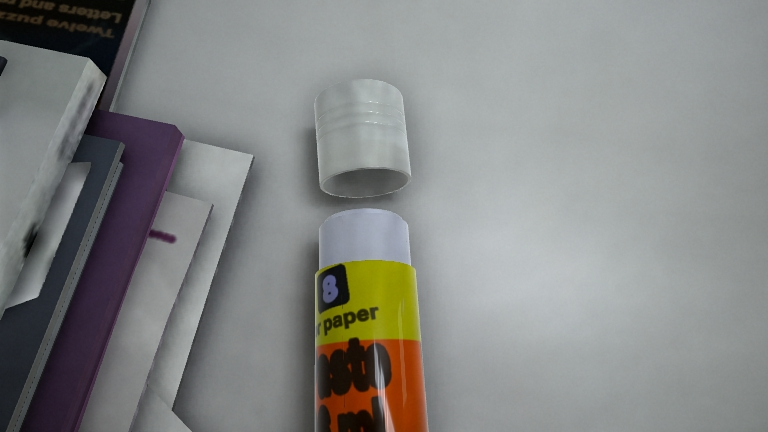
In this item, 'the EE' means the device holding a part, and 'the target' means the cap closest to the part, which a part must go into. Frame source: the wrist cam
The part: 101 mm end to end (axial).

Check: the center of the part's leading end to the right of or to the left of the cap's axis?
left
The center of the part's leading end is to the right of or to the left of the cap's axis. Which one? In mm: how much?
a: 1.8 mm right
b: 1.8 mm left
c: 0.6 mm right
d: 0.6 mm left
b
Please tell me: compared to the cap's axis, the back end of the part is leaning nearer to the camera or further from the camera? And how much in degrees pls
7 degrees nearer
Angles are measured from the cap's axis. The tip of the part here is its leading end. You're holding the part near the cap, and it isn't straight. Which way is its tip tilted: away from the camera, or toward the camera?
away
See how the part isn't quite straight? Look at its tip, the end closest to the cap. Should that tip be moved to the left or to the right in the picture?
Left
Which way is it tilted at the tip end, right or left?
right
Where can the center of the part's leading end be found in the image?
[363, 222]
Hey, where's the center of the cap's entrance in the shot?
[365, 183]
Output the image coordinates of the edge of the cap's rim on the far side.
[366, 196]
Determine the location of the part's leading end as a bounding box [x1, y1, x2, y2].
[323, 207, 403, 236]
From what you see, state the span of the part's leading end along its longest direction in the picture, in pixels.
80
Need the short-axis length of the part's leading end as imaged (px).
28
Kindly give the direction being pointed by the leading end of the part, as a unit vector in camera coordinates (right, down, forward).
[-0.05, -0.93, 0.37]
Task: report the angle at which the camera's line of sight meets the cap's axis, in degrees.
71
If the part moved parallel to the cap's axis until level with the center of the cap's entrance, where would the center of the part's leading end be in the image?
[360, 182]
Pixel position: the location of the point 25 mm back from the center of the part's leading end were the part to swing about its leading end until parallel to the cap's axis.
[370, 305]
